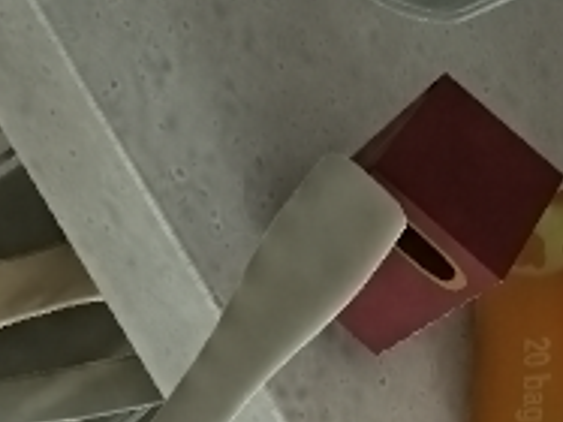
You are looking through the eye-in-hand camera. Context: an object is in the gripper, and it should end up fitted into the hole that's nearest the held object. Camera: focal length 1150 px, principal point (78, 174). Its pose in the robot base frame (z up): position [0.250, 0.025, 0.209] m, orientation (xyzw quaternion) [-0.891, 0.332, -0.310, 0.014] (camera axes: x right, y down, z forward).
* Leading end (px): (368, 184)
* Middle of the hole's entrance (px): (410, 242)
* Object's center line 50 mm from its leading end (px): (259, 332)
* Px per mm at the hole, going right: 4.8
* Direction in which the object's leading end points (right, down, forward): [0.56, -0.53, 0.64]
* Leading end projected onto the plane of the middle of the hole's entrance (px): (381, 168)
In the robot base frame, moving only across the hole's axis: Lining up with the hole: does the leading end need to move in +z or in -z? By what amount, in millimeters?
-z, 5.4 mm
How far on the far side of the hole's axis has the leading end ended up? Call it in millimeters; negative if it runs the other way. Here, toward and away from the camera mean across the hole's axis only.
-13.9
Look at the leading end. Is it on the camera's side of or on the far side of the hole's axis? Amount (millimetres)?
Camera's side, 13.9 mm
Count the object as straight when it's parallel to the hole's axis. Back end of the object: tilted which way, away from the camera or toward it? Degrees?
Toward the camera, 6°
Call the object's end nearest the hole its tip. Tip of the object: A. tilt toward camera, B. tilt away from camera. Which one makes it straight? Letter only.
A
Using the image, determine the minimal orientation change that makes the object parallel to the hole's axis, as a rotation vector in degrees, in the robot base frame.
[0, -5, 2]
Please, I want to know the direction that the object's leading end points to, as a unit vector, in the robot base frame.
[0.99, -0.04, -0.09]
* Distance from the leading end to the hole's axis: 19.7 mm
